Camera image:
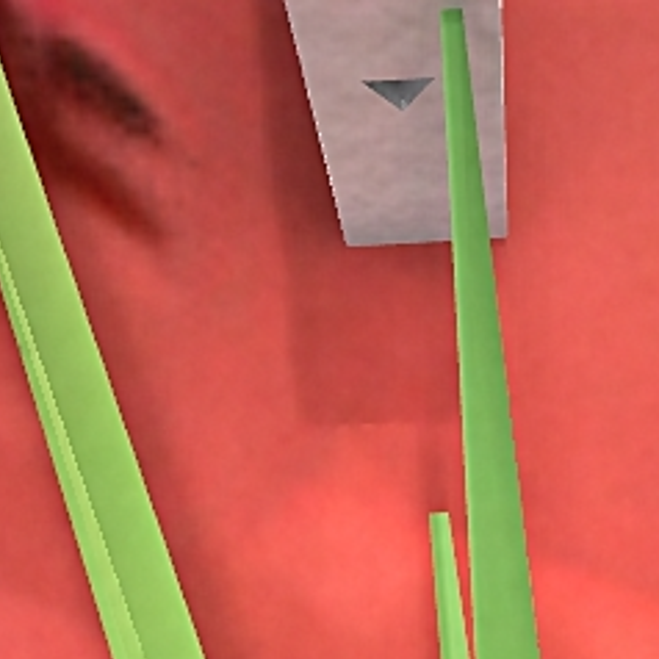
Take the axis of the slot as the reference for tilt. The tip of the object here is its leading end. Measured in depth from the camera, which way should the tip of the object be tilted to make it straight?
Toward the camera
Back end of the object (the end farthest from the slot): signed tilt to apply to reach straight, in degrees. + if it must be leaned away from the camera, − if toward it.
4.8°
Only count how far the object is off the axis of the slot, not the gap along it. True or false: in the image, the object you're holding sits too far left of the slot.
False
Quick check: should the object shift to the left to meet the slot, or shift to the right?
It should shift to the left.
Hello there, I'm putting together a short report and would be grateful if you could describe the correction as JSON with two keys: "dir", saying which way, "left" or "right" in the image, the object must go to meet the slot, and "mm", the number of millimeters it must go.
{"dir": "left", "mm": 5.1}
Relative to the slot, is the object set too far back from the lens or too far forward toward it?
Too far forward toward the lens, 7.8 mm.
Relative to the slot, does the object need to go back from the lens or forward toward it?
Back from the lens, 7.8 mm.
